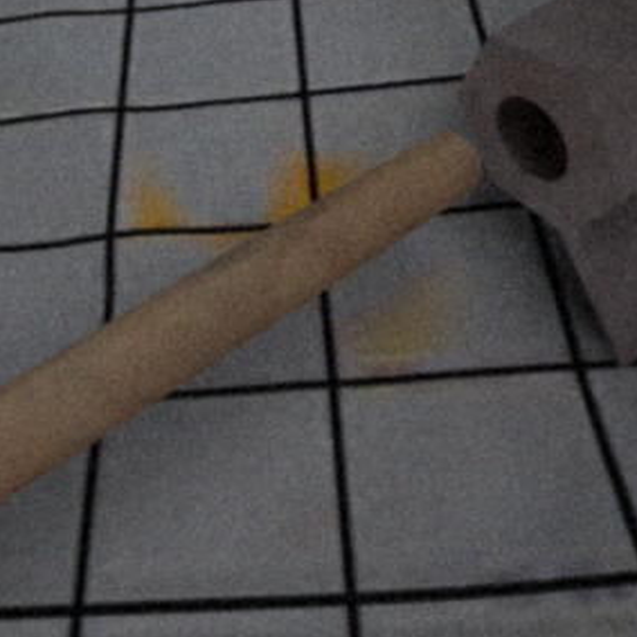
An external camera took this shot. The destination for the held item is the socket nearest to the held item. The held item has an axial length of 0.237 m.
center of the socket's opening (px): (530, 139)
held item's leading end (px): (463, 156)
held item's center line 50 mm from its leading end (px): (215, 307)
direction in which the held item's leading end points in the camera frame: [0.84, -0.48, 0.23]
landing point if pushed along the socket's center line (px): (528, 118)
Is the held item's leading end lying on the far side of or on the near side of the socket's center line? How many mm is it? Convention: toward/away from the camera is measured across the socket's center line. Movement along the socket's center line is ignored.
near side, 2.9 mm
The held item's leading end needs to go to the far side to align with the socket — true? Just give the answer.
yes
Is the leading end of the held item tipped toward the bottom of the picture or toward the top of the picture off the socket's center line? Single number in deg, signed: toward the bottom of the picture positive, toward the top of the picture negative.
-1
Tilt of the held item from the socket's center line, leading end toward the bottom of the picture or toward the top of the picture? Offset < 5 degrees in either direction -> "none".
none
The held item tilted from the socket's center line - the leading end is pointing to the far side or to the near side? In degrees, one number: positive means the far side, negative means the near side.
0
